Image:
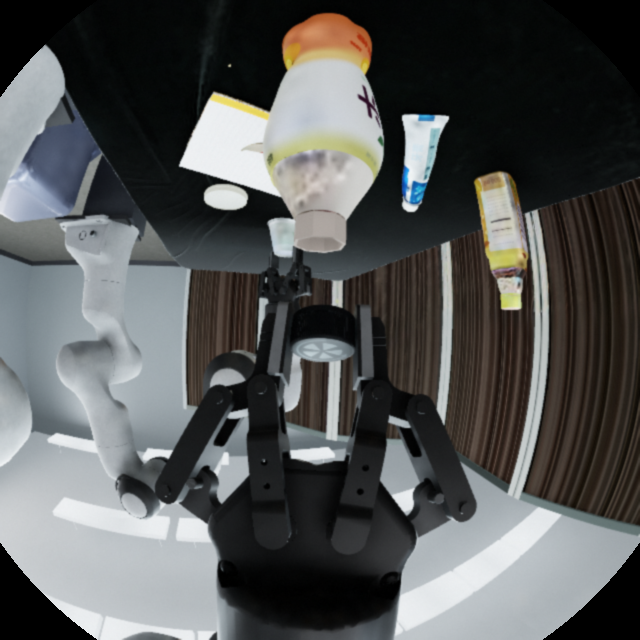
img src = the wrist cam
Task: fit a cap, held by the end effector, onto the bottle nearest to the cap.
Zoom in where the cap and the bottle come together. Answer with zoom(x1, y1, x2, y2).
zoom(240, 190, 430, 380)
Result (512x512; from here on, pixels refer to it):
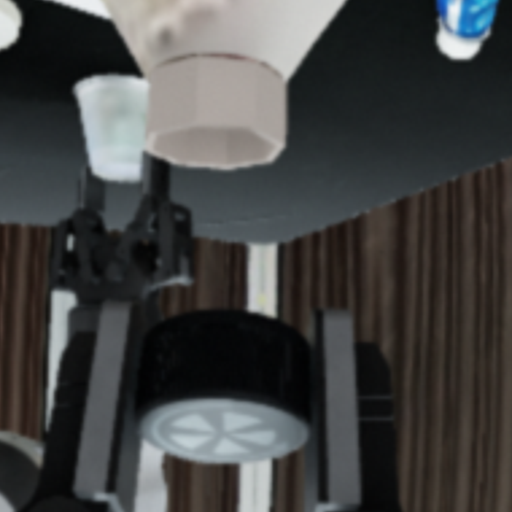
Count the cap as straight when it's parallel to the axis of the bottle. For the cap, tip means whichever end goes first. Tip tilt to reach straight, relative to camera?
27.2° toward the camera.
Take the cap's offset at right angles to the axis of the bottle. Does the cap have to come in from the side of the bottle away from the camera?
Yes
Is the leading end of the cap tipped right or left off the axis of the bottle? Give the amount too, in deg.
right, 0.9 degrees
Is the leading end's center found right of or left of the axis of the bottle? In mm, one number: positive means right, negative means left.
+3.6
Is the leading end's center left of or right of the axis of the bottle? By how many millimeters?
right, 3.6 mm
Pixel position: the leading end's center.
[225, 354]
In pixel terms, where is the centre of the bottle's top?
[213, 148]
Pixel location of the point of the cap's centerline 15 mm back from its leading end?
[222, 428]
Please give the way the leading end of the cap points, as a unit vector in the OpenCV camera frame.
[0.05, -0.87, 0.49]
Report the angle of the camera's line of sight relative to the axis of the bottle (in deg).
71.6 degrees
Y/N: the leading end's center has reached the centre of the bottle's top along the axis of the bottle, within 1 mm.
no
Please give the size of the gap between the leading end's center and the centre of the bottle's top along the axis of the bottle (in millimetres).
36.4 mm
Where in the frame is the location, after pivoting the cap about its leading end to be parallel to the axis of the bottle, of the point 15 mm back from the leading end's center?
[223, 435]
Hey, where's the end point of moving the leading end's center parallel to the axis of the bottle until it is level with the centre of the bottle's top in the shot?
[232, 164]
